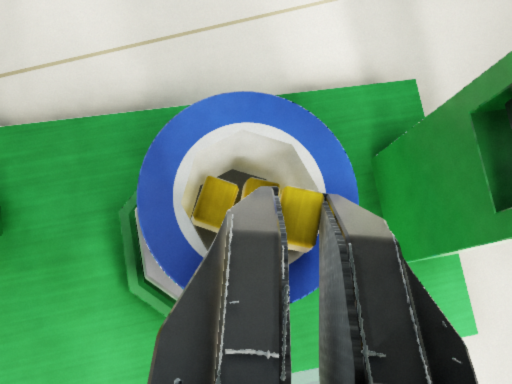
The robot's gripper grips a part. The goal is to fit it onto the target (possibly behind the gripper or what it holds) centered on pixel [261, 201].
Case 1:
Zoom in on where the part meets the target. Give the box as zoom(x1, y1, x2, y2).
zoom(170, 140, 380, 350)
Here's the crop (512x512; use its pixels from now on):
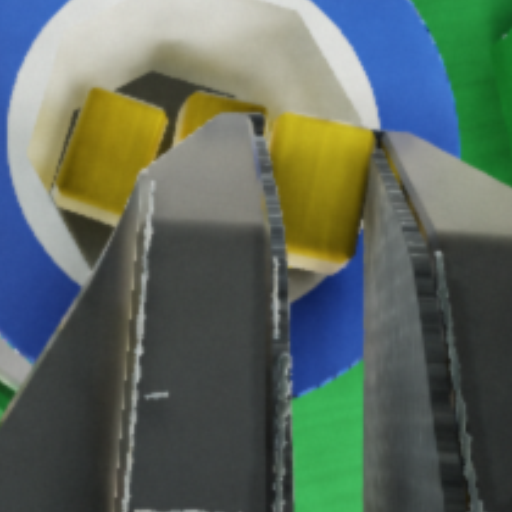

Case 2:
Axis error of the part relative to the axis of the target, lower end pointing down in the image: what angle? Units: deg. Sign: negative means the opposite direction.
1

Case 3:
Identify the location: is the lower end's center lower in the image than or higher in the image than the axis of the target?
Lower

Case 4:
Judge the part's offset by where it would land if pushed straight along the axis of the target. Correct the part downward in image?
No

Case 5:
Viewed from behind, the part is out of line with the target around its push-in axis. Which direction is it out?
Clockwise

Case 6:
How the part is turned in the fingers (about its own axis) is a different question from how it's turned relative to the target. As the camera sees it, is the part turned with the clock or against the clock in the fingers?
with

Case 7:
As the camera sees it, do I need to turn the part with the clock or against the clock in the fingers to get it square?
against

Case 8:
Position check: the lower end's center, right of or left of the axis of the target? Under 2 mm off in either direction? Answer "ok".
Right

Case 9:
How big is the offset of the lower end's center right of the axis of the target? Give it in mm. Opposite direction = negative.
4.4

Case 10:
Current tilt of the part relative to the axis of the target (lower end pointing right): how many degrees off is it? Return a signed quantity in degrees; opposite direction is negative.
8

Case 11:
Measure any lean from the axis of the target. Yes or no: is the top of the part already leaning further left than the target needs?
yes

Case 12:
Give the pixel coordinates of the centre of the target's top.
(222, 150)

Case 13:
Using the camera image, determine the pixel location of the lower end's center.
(306, 202)

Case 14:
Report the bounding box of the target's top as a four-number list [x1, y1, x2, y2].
[168, 85, 274, 217]

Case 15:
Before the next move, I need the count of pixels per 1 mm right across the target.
10.7

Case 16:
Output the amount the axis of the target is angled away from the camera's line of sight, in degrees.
15°

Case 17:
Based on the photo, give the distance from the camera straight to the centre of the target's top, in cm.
12.8 cm

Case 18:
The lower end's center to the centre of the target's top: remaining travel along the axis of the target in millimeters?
Can't tell exactly from nearly end-on: probably 6 to 20 mm. A side view would help.

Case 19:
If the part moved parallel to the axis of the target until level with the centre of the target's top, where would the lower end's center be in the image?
(269, 229)

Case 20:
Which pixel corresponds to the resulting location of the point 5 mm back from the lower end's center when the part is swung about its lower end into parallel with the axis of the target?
(320, 192)
